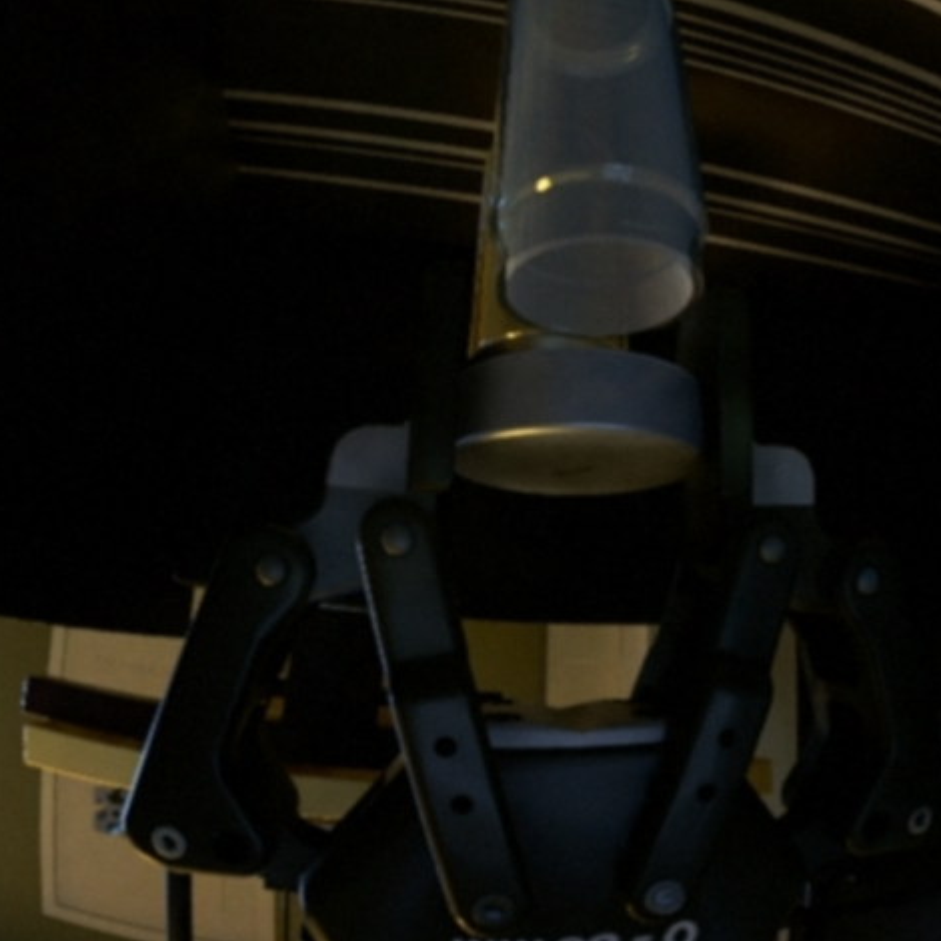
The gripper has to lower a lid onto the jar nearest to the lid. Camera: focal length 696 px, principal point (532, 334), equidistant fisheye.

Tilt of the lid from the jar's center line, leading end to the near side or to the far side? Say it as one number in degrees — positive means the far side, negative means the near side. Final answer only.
-1.3

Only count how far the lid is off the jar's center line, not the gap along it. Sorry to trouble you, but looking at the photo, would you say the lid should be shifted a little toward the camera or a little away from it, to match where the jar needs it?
toward

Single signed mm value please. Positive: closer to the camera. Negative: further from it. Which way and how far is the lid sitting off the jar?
-2.5
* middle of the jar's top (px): (598, 243)
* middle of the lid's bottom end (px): (574, 397)
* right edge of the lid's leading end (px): (699, 396)
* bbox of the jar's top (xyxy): [489, 175, 705, 296]
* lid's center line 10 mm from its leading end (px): (574, 452)
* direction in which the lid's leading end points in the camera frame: [0.03, -0.91, 0.42]
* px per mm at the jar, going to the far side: 2.9
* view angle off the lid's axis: 70.1°
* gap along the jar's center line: 30.9 mm
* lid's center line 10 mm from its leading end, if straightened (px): (574, 451)
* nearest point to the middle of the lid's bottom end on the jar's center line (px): (600, 392)
